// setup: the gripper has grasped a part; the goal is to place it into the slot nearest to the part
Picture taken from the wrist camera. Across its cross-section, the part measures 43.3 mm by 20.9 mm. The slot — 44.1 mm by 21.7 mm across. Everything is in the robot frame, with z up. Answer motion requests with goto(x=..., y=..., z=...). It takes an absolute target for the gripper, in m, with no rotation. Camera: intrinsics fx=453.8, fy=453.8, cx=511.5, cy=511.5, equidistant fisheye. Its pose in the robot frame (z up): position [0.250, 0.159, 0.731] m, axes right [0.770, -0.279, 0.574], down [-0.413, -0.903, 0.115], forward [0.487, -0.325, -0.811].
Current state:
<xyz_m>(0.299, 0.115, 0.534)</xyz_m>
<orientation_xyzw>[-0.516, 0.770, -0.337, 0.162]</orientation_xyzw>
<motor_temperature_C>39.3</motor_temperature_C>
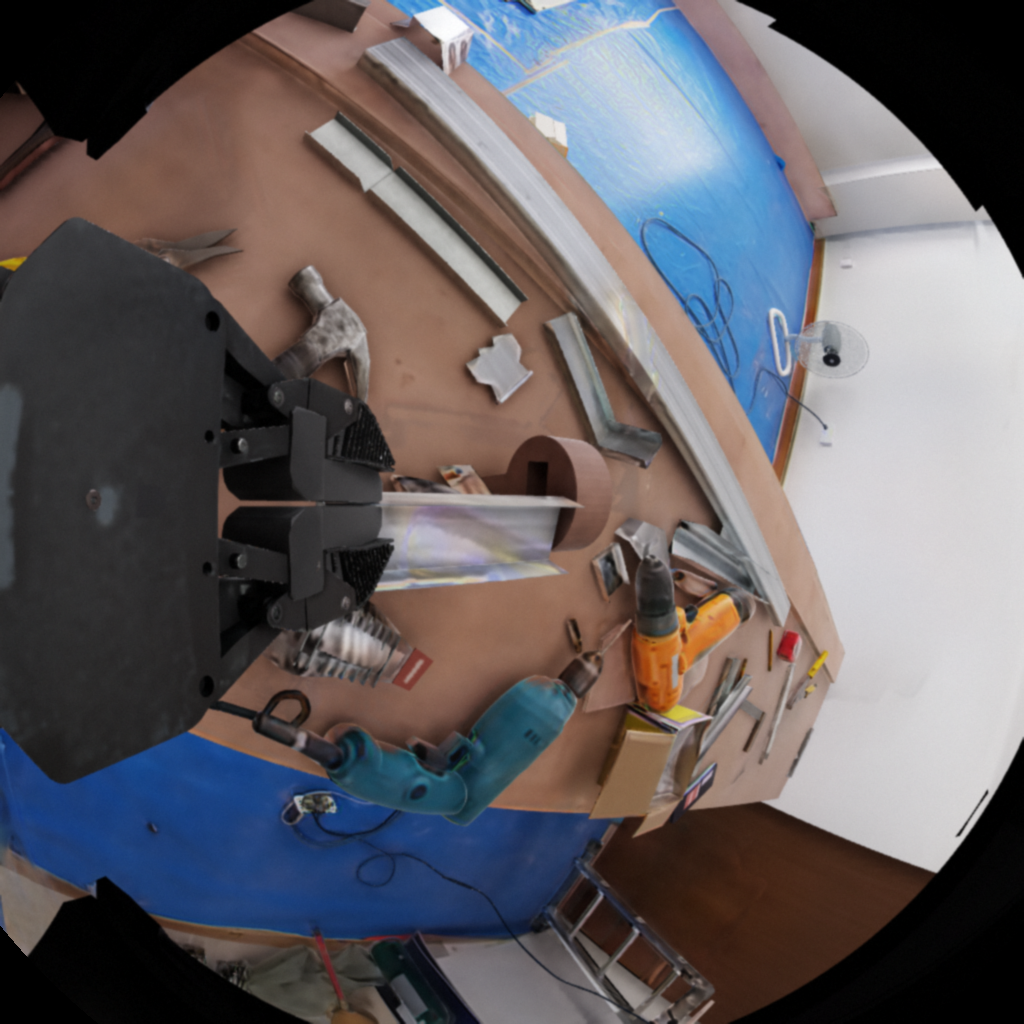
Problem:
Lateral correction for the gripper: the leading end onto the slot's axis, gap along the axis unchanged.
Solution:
goto(x=0.308, y=0.135, z=0.500)
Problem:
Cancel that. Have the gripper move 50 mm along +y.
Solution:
goto(x=0.299, y=0.165, z=0.534)
